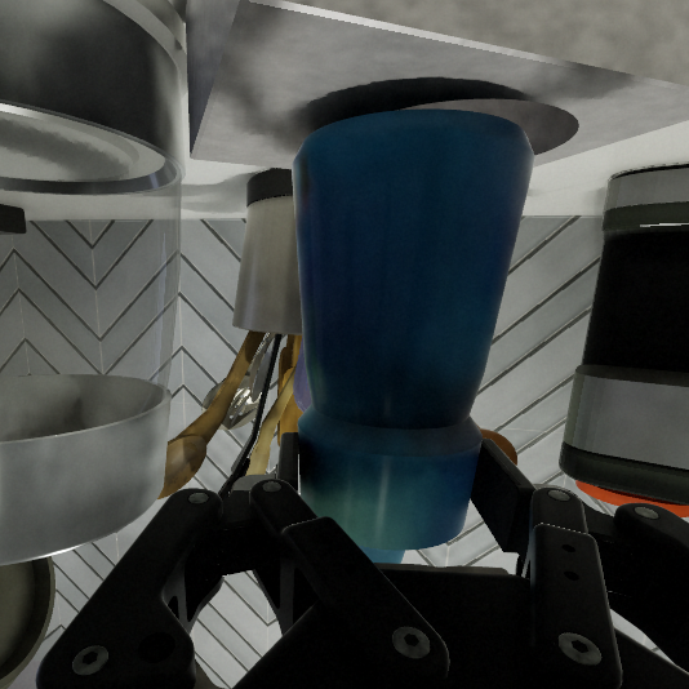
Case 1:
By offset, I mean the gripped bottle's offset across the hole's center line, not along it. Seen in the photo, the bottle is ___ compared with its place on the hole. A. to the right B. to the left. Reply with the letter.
B
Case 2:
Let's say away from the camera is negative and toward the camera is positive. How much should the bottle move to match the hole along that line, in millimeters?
-16.3 mm
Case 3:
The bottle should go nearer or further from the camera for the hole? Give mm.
Further, 16.3 mm.
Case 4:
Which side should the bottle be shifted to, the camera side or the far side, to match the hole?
The far side, 16.3 mm.
